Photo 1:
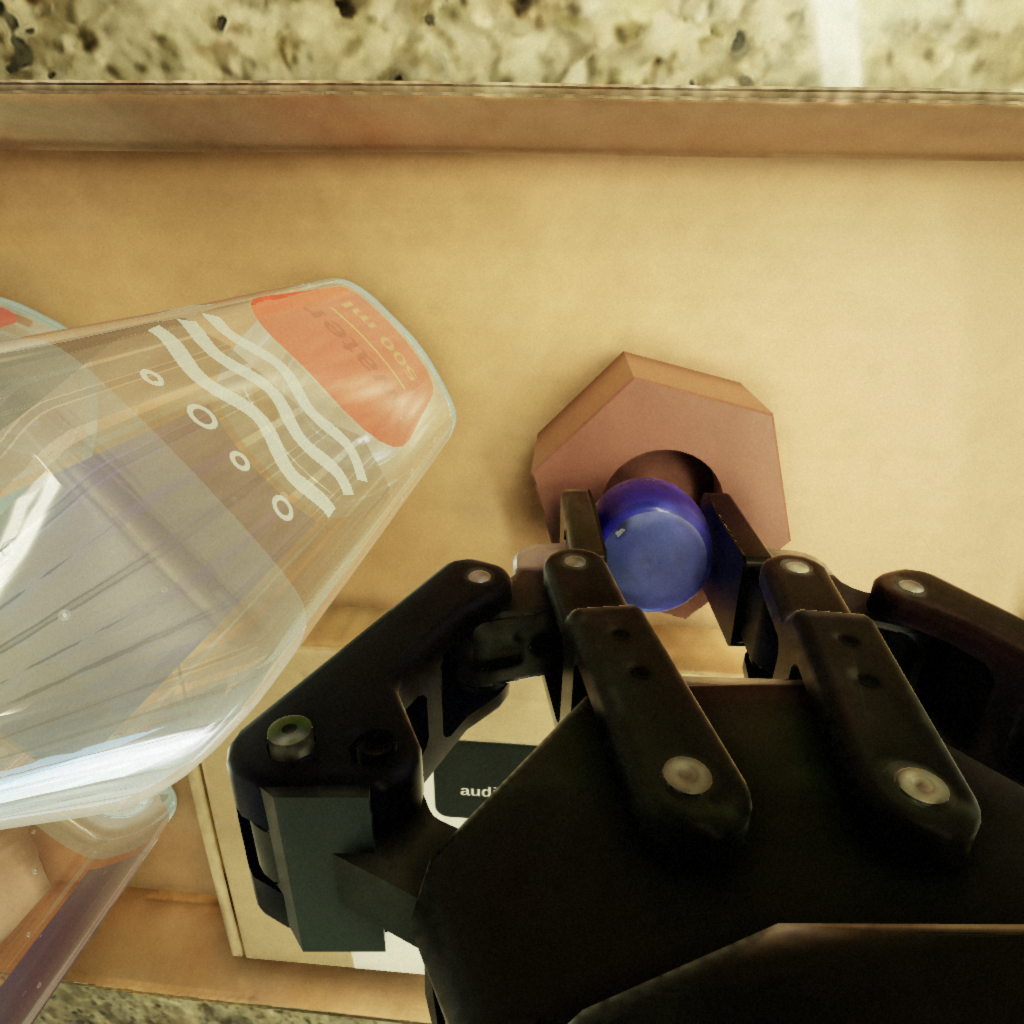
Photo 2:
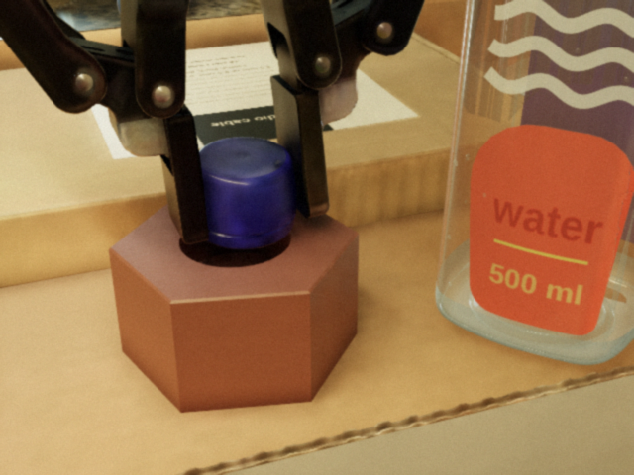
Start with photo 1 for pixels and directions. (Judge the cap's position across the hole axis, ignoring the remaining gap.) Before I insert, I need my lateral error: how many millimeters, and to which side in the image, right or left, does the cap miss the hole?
6 mm, left

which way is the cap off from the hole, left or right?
left

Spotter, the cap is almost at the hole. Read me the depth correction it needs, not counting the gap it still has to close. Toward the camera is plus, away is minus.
+4 mm

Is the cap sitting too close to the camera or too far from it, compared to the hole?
Too far

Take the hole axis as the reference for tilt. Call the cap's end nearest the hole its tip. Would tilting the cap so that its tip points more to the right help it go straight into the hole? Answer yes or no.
yes

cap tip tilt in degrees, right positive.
-2

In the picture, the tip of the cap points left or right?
left

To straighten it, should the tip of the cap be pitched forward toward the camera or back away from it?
The tip should be pitched forward toward the camera.
